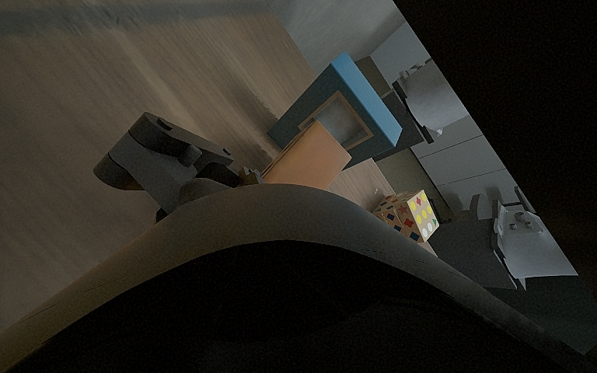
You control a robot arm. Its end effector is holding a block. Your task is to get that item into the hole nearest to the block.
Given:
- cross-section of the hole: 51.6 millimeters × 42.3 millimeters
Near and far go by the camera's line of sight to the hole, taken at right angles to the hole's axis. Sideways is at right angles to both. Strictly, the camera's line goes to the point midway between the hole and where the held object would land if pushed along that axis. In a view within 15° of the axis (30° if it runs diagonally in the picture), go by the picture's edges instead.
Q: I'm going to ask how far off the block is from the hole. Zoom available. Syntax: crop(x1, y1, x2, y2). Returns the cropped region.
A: crop(260, 40, 410, 190)
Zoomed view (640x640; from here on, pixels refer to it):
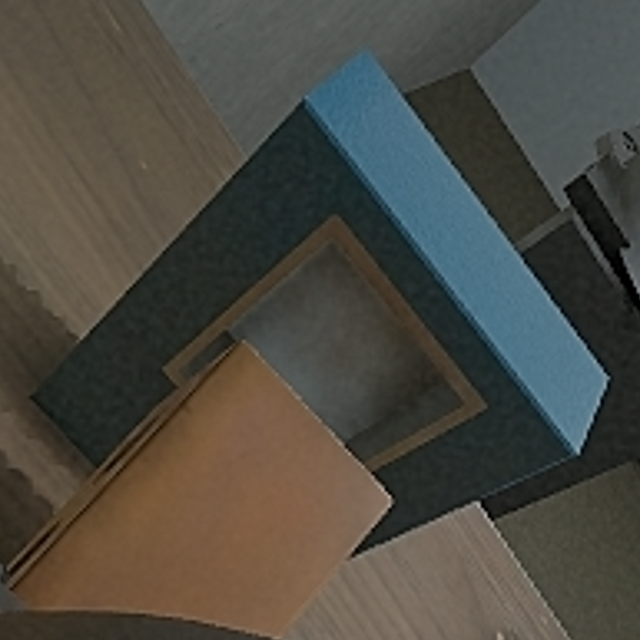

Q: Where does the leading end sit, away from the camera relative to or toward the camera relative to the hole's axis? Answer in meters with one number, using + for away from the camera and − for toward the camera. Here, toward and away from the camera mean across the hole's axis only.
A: -0.0006

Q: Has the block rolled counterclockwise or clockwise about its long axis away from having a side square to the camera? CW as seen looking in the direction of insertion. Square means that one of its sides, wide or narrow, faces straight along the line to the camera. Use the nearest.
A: Clockwise

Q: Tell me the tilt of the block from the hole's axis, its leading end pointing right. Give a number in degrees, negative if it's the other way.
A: +3.2

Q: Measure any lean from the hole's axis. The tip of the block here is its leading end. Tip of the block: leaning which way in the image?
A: Right

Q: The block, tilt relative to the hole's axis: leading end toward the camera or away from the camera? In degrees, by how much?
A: 23.5° toward

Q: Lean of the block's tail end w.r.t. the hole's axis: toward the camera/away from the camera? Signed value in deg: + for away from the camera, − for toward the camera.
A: +23.5
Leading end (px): (265, 446)
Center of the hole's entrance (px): (310, 386)
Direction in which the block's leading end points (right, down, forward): [0.64, -0.74, 0.20]
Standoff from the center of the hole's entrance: 0.0241 m
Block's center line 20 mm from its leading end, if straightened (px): (220, 503)
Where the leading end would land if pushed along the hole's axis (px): (312, 385)
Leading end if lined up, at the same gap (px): (263, 447)
